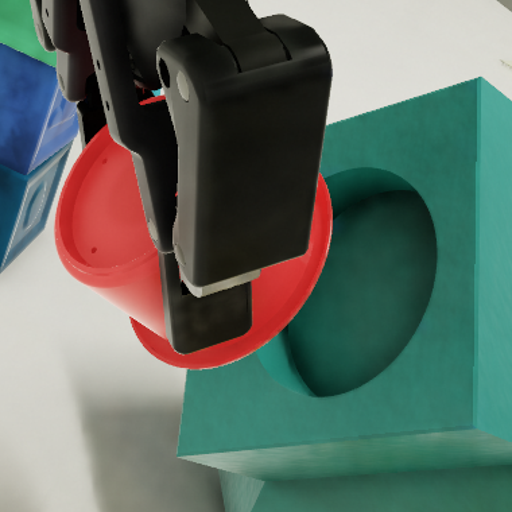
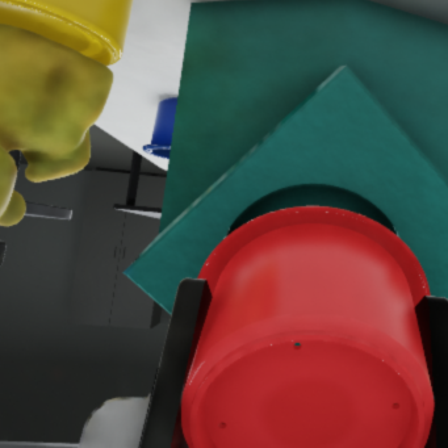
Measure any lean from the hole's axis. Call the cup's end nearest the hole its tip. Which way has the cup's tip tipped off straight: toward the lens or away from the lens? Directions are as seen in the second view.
Toward the lens, by 9°.

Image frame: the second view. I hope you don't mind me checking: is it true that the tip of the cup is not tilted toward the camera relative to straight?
No

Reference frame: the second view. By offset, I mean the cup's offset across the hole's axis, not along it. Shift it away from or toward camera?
Away

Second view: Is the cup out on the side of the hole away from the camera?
No

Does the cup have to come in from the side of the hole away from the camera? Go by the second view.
No
